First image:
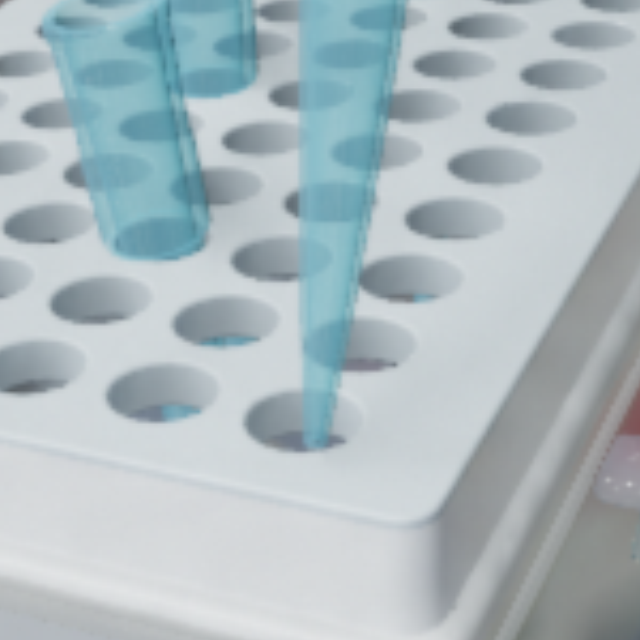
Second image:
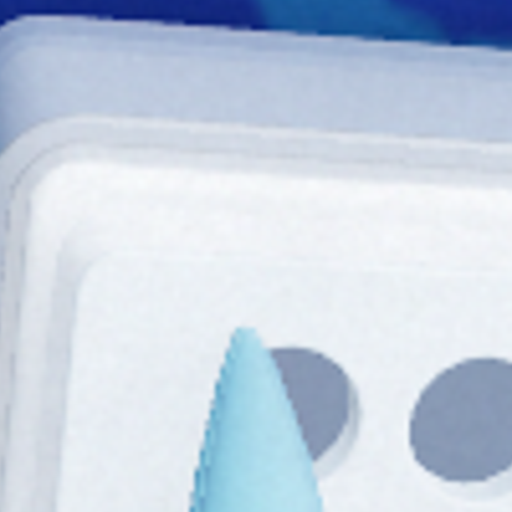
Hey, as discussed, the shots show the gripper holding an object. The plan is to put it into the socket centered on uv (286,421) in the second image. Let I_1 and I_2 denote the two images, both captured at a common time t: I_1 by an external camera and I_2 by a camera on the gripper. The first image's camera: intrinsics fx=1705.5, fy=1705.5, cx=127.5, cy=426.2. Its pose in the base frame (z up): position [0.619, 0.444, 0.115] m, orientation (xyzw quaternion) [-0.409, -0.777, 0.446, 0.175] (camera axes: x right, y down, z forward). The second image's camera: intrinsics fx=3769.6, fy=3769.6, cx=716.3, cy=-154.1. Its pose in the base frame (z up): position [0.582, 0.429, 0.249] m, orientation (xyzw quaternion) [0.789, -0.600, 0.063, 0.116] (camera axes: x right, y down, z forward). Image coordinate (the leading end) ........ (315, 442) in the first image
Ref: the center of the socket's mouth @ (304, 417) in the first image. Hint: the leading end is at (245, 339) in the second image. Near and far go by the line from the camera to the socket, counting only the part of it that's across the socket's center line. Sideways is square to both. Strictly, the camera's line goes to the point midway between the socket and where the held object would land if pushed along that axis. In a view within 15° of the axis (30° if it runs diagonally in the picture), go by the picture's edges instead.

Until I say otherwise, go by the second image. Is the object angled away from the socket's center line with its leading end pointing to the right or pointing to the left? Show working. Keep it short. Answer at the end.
Leading end at (245, 339)
20 mm back along its center line: (252, 445)
If it were straight, that would be at (295, 437)
The difference has a component of 42.2 px to the left
At about 21.43 px/mm, that's 42.2 / 21.43 = 2.0 mm
Its rear end leans asin(2.0 / 20) = 6° that way, so its leading end points to the right
So: Right
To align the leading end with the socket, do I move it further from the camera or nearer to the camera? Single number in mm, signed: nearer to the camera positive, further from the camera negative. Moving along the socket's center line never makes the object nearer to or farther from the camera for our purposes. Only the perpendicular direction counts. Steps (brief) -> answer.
The second image: leading end at (245, 339), socket at (286, 421)
The first image: leading end at (315, 442), socket at (304, 417)
Let g be the gap along the axis, d the offset away from the second image's camera, and s the offset to the right in the second image
s ≈ 0.0 mm
In the second image it looks -4.8 mm out along the axis: 0.28 g + 0.96 d = -4.8
In the first image it looks -1.6 mm out along the axis: 0.84 g + 0.54 d - 0.07 s = -1.6
Solving: g = 1.6 mm, d = -5.5 mm
So: -5.5
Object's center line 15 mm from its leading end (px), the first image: (333, 233)
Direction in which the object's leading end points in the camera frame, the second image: [-0.14, -0.12, 0.98]
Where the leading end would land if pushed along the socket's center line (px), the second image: (242, 332)
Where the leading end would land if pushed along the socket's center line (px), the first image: (316, 462)
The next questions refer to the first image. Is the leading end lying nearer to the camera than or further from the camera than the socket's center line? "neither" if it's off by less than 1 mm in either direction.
Nearer
